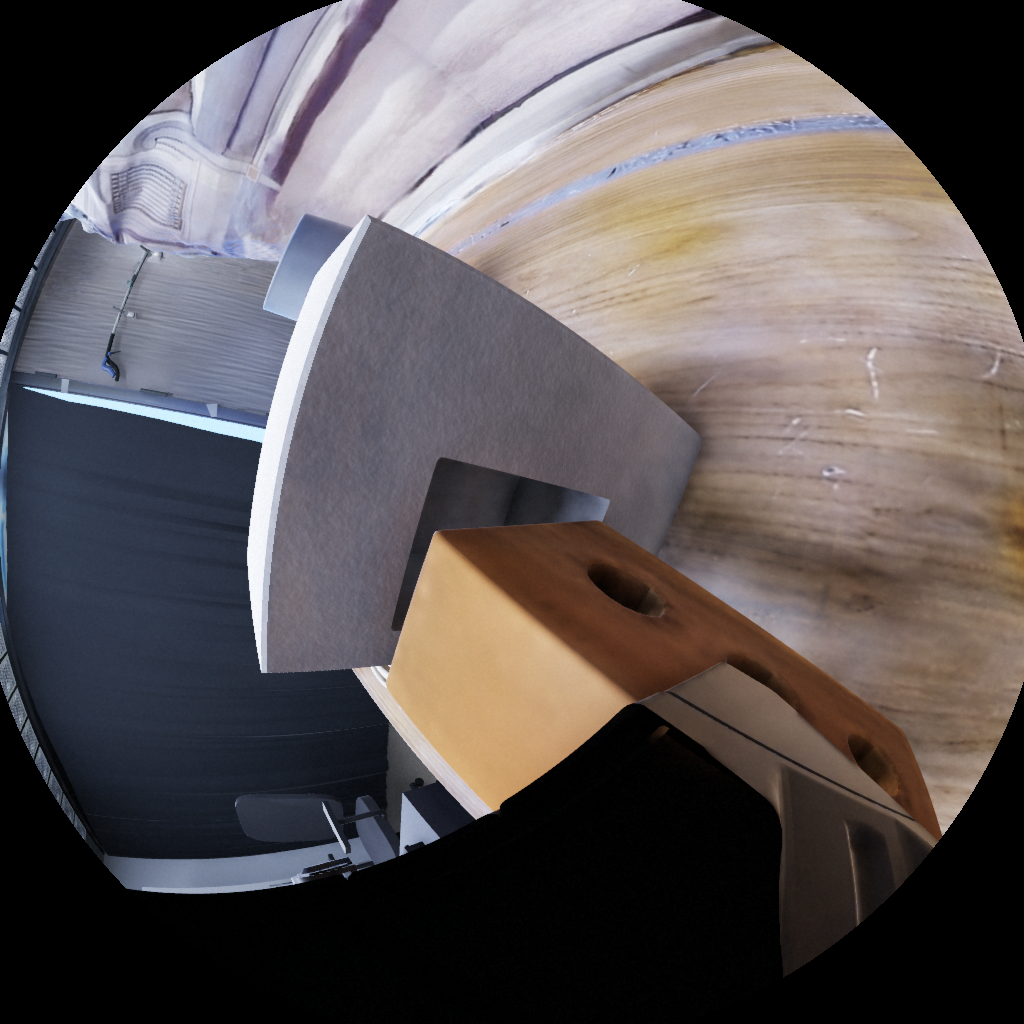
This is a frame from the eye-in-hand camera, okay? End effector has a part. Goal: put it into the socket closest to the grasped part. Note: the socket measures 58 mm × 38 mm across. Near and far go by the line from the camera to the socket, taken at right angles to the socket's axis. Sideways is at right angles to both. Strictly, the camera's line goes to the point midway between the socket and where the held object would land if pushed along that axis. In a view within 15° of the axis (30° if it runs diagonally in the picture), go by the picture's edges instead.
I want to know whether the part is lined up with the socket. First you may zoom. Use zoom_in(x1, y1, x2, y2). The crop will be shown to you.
zoom_in(200, 240, 810, 850)
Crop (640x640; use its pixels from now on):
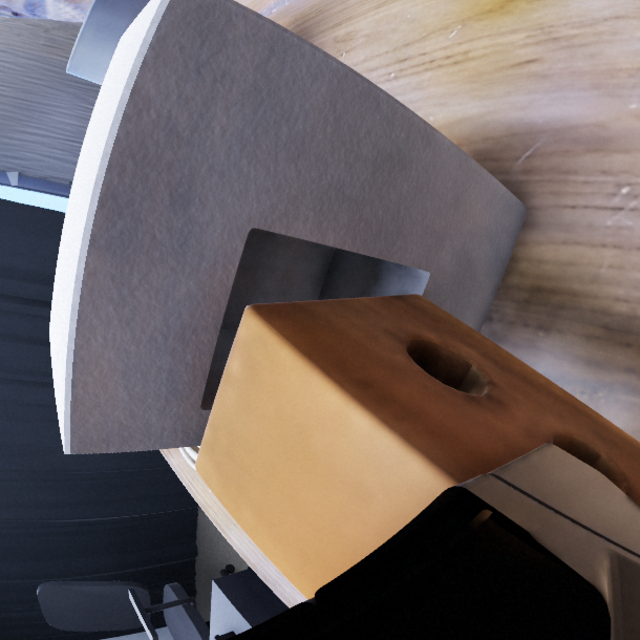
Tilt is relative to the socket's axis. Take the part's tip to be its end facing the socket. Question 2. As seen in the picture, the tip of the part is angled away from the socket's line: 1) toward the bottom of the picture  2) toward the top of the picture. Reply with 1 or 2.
2
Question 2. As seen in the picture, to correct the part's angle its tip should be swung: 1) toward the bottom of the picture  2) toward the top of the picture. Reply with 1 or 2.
1
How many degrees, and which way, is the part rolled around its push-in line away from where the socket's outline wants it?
3° counterclockwise.
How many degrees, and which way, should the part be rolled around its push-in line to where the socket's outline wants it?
3° clockwise.
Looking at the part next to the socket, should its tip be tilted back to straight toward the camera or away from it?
Its tip should be tilted back away from the camera.
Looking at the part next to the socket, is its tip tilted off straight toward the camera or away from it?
Its tip is tilted off toward the camera.
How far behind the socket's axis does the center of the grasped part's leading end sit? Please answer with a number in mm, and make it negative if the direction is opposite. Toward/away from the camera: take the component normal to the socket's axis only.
-7.0
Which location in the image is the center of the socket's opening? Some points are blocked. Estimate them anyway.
(333, 332)
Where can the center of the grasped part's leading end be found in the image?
(321, 368)
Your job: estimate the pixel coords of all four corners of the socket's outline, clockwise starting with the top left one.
(250, 226), (431, 272), (381, 391), (199, 410)
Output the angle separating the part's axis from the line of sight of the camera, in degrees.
65 deg
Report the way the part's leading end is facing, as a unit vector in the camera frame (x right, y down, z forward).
[-0.69, -0.49, 0.54]
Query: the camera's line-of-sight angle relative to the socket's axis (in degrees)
50 deg
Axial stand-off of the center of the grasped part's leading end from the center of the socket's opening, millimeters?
9.2 mm
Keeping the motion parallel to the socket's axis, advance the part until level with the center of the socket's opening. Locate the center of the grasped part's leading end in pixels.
(295, 347)
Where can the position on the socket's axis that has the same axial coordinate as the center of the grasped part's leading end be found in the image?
(360, 351)
